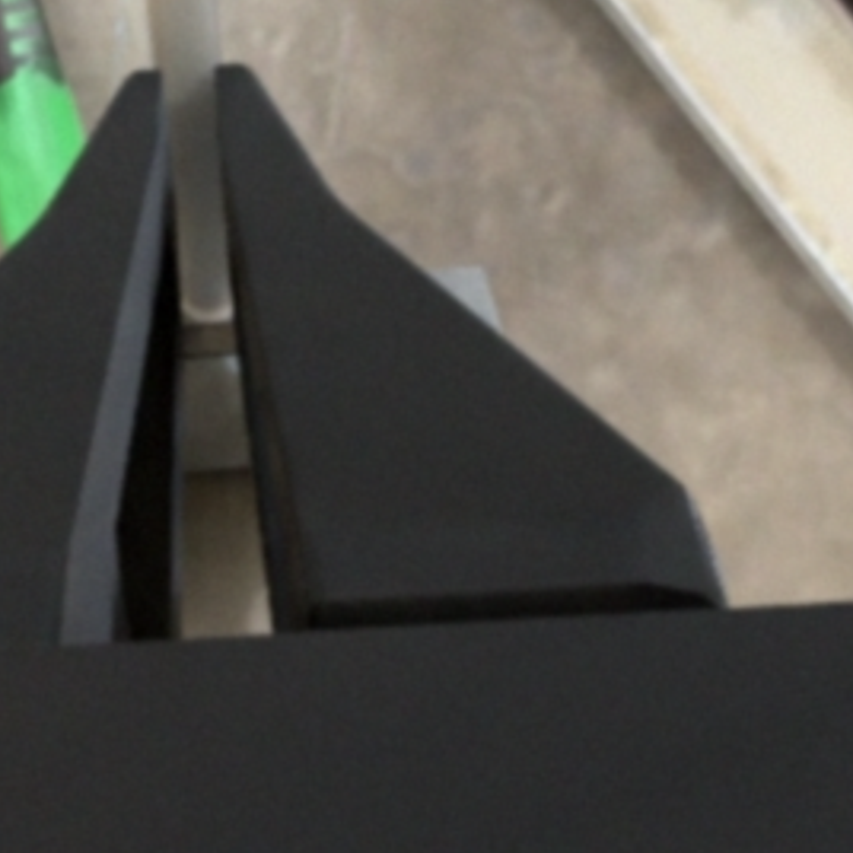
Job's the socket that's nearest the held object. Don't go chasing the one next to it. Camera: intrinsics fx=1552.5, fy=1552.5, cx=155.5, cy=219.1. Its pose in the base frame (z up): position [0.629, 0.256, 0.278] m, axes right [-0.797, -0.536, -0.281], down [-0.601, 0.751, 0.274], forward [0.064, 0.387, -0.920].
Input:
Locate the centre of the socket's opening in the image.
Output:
[215, 339]
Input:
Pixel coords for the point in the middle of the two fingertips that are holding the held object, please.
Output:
[193, 119]
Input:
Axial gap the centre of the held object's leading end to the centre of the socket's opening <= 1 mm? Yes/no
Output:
Yes
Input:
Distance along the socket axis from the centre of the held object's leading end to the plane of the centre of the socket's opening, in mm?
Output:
0.5 mm
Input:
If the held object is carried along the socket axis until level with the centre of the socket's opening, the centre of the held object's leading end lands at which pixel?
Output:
[212, 326]
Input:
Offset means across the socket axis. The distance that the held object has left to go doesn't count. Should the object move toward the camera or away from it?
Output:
toward
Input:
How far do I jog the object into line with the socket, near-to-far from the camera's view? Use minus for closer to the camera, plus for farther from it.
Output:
-2.2 mm
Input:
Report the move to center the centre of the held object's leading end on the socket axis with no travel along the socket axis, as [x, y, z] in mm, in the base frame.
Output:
[-1.1, 0.1, 2.0]
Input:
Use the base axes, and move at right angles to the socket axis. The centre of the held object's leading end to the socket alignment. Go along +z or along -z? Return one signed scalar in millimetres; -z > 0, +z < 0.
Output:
-2.0
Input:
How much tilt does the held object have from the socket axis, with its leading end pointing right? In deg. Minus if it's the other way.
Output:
-1.0
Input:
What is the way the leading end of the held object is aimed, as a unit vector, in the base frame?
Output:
[-0.52, 0.78, -0.34]
